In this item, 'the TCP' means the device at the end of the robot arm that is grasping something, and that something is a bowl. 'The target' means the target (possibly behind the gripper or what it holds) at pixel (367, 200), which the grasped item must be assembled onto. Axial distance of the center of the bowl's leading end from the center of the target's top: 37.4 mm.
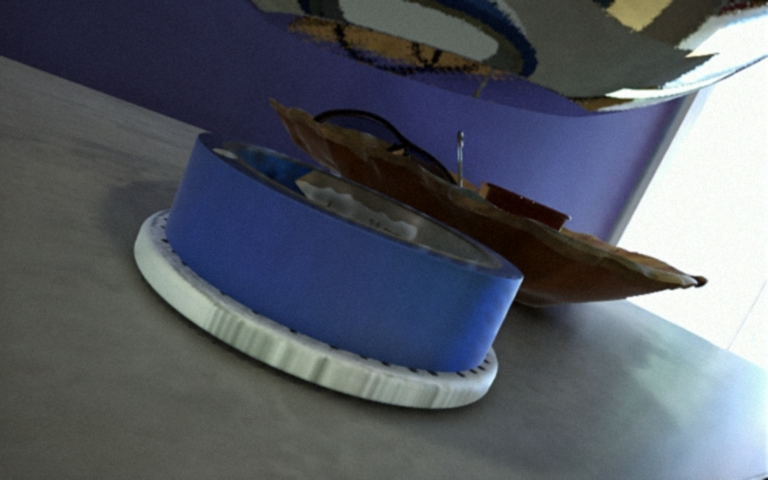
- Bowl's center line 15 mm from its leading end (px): (442, 11)
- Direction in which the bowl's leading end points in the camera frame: [-0.28, 0.93, 0.23]
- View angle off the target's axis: 84°
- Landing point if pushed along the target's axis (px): (368, 202)
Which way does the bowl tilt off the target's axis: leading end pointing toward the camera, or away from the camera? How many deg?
Away, 4°
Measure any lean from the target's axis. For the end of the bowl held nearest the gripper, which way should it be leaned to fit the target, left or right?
right
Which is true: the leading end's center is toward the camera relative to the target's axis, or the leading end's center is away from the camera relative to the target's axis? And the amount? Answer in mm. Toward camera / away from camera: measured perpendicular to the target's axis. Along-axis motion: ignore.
Hard to tell from this view: probably between 6 mm toward and 6 mm away. A closer look or another angle would help.
